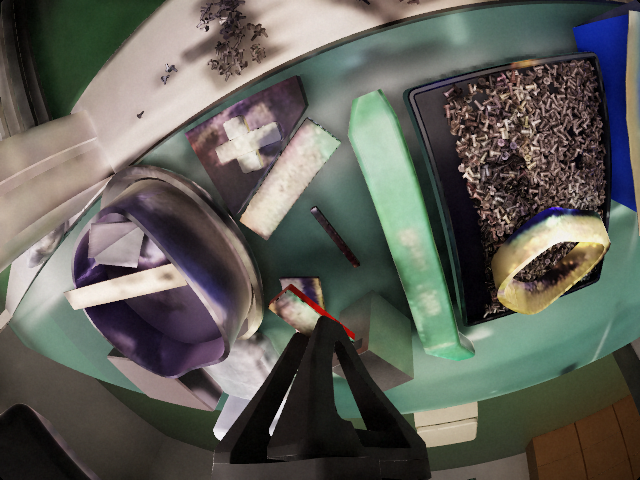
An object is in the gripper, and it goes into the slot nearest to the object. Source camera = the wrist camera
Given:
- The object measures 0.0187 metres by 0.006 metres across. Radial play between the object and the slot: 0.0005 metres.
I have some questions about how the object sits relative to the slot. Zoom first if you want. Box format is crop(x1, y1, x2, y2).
crop(270, 270, 400, 400)
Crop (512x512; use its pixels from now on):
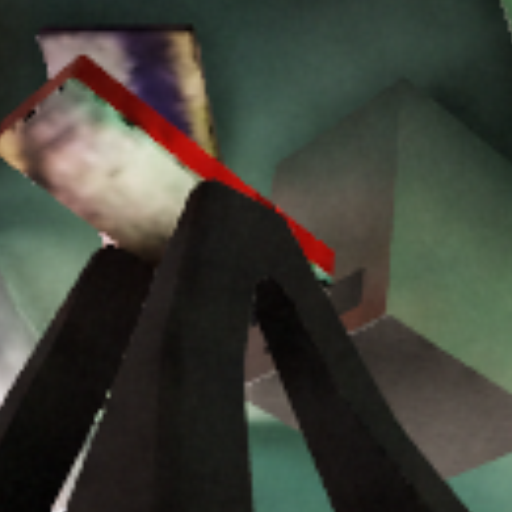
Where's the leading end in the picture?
[288, 294]
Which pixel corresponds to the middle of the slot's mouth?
[313, 312]
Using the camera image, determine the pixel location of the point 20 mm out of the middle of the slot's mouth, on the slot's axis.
[209, 242]
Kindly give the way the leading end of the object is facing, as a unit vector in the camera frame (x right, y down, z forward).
[0.73, 0.65, 0.21]
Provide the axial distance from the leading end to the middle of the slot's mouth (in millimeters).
4.1 mm
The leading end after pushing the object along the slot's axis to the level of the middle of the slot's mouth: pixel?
[309, 308]
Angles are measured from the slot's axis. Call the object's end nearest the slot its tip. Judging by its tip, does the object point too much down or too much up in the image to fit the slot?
down
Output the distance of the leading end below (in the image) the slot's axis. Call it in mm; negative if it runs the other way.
-0.1
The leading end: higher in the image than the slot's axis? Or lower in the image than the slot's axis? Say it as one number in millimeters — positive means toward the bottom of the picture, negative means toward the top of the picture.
-0.1
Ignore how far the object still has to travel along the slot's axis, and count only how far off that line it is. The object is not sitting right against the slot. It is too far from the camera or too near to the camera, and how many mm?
Too far from the camera, by 1.7 mm.
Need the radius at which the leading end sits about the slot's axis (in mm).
1.7 mm
